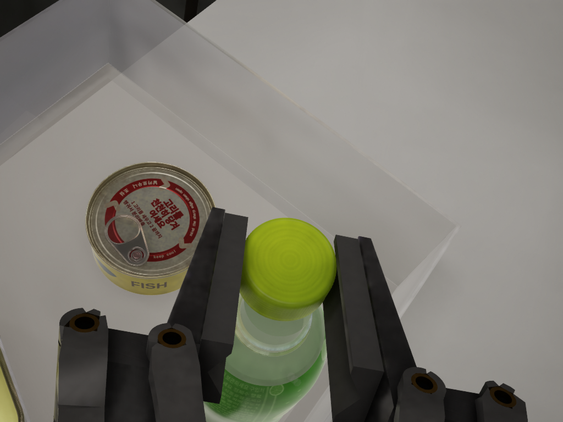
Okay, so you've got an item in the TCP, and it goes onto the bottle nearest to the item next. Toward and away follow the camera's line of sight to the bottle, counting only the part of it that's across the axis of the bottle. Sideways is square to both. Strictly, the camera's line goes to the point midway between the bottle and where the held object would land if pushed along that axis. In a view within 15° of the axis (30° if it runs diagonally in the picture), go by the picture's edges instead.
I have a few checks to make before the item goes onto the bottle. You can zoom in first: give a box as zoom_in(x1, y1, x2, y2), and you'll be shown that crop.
zoom_in(180, 230, 350, 400)
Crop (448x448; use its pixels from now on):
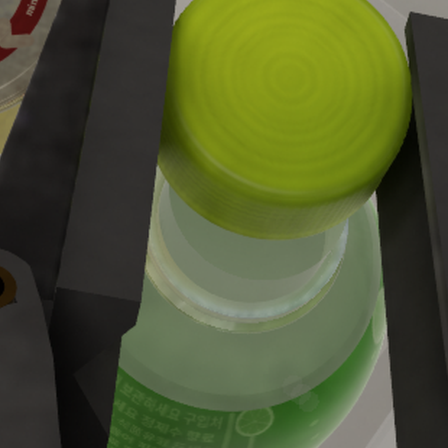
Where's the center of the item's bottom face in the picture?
(270, 118)
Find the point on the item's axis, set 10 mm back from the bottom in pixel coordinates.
(285, 87)
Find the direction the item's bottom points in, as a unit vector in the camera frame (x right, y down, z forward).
[-0.17, 0.45, 0.88]
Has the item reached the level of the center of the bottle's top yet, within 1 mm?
no
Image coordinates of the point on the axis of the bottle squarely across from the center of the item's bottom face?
(303, 108)
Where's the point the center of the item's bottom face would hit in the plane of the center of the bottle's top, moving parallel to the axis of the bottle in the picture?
(231, 199)
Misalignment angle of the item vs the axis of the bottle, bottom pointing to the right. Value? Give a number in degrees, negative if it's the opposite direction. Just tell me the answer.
0.2
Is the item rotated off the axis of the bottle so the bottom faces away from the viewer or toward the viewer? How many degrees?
toward, 0.1 degrees
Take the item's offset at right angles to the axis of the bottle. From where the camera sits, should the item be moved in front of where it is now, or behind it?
behind
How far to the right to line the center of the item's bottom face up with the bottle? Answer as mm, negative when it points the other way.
3.0
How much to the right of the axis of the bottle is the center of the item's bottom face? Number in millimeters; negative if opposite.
-3.0
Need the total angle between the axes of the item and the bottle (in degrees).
0.2 degrees
